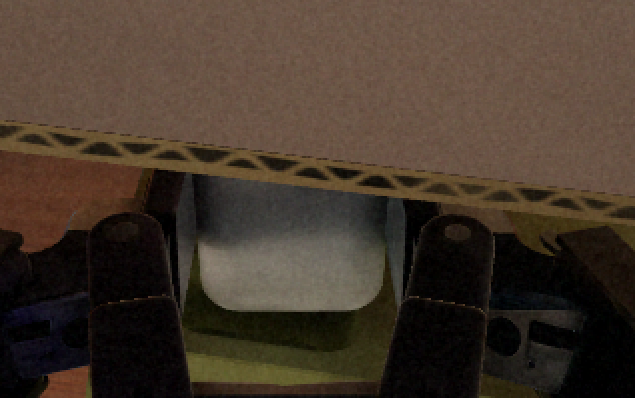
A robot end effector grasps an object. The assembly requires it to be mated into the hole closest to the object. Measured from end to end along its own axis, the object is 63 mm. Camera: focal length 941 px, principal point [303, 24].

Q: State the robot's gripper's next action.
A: Swing the object's rear end 9 degrees to the right and 14 degrees further from the camera, pivoting on its leading end. Shift the object 4 mm to the left and 2 mm nearer to the camera. Then guide it straight in.
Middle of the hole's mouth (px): [264, 299]
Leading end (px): [292, 268]
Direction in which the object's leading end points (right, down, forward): [0.00, 0.81, 0.58]
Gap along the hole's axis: 8 mm
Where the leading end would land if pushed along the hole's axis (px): [285, 297]
